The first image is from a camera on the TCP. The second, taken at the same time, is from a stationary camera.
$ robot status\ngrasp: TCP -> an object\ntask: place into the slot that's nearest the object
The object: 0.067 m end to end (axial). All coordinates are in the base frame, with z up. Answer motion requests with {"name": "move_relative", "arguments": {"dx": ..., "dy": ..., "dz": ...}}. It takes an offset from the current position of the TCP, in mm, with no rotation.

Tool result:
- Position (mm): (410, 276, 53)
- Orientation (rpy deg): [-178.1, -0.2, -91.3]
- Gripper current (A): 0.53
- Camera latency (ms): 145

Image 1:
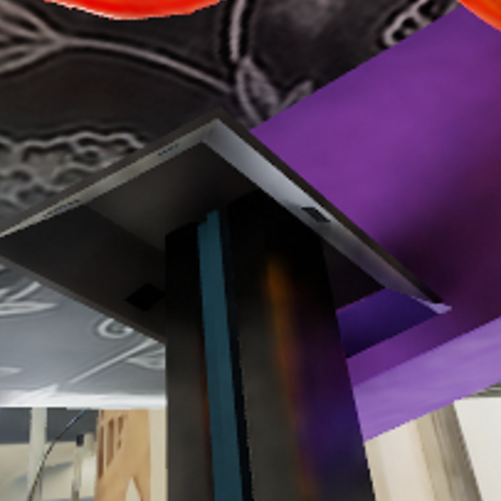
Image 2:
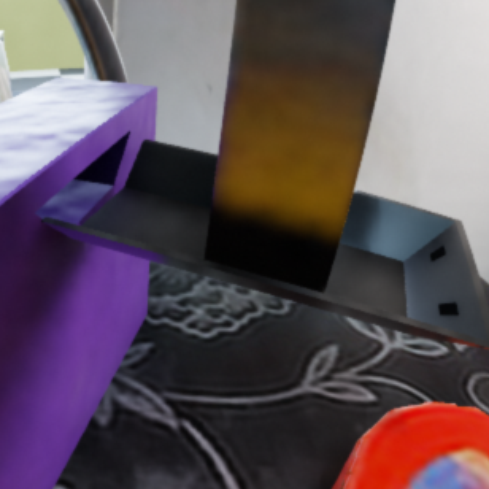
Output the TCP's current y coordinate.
276 mm
